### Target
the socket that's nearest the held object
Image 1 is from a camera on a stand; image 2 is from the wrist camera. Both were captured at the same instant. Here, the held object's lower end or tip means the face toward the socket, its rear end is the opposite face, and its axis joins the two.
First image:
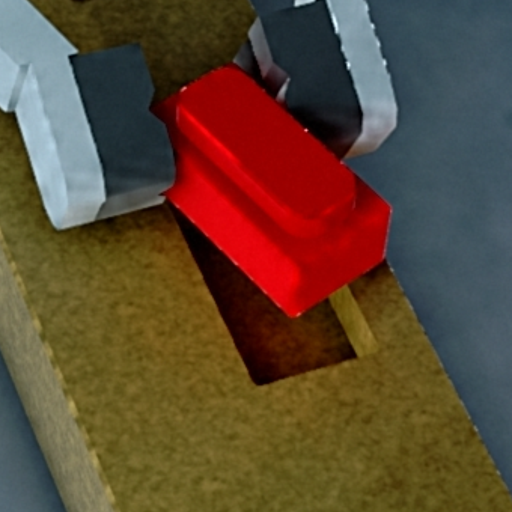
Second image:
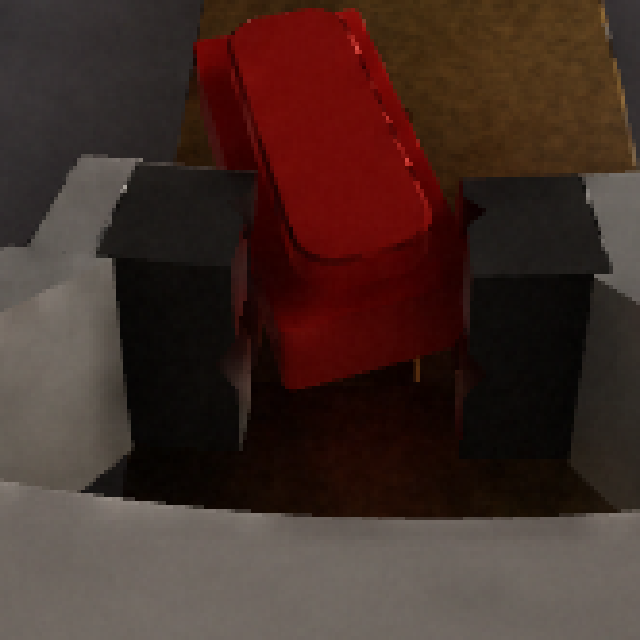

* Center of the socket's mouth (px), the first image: (270, 272)
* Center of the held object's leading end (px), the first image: (259, 212)
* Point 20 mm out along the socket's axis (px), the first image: (282, 174)
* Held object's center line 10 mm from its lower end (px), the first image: (264, 161)
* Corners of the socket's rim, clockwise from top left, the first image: (164, 196), (285, 164), (380, 350), (255, 387)
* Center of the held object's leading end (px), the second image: (326, 220)
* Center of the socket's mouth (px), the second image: (323, 235)
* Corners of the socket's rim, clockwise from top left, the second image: (247, 106), (412, 109), (419, 385), (216, 380)
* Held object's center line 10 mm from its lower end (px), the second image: (322, 152)
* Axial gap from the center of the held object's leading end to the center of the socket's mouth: 8.2 mm
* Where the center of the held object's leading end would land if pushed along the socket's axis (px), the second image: (328, 268)
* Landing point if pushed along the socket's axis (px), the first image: (255, 251)
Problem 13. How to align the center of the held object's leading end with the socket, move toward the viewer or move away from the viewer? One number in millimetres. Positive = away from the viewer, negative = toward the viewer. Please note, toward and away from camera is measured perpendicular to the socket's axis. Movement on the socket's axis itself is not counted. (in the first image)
-3.2
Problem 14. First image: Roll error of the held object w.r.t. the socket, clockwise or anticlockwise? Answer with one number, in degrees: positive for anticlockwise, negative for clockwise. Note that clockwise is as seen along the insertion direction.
+19
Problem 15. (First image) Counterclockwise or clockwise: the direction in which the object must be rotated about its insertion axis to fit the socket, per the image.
clockwise
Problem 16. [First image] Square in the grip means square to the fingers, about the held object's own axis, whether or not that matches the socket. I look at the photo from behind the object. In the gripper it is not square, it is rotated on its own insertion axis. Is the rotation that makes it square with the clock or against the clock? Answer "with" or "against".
with
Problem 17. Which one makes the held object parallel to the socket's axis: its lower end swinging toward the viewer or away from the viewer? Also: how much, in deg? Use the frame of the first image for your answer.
Away, 1 deg
